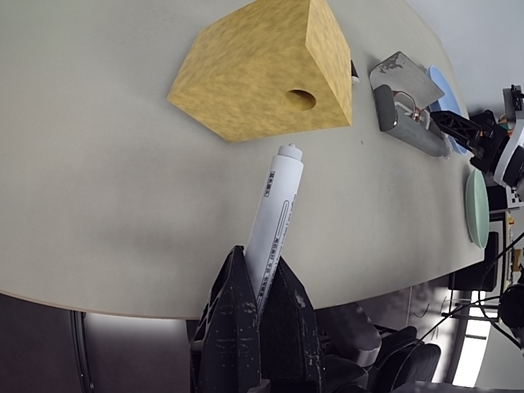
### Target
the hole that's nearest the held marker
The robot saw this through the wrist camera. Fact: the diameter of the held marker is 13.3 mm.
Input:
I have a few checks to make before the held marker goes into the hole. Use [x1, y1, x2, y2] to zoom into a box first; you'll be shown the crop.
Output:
[210, 60, 430, 280]
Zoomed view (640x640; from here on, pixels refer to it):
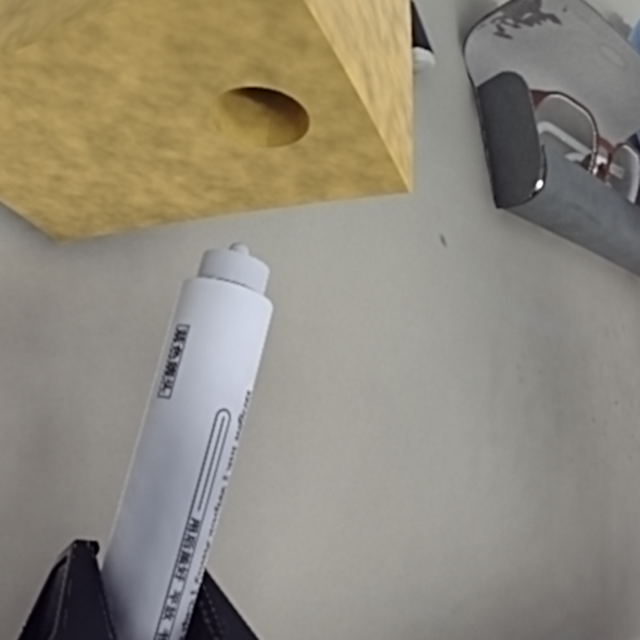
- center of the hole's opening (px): (259, 118)
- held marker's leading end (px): (240, 242)
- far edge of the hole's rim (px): (255, 146)
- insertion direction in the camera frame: [0.18, -0.95, 0.24]
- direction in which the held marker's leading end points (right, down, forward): [0.27, -0.96, 0.11]
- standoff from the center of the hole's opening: 20.3 mm
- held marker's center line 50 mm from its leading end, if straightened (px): (182, 600)
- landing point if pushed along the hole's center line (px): (256, 130)

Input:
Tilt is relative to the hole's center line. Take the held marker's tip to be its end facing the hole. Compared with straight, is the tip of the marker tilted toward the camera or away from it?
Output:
The tip is tilted 7° toward the camera.

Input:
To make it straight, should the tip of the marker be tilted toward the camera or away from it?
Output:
The tip should be tilted 7° away from the camera.

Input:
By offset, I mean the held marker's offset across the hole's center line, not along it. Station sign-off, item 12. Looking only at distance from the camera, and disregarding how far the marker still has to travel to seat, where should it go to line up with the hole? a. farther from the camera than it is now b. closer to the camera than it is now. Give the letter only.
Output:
b

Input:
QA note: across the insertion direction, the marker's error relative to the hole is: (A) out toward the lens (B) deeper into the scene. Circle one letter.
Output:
B

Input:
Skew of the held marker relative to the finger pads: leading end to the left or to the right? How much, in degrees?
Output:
0°

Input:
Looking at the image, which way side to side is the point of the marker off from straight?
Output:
Right

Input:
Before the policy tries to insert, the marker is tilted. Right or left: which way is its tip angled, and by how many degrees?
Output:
Right, 6 degrees
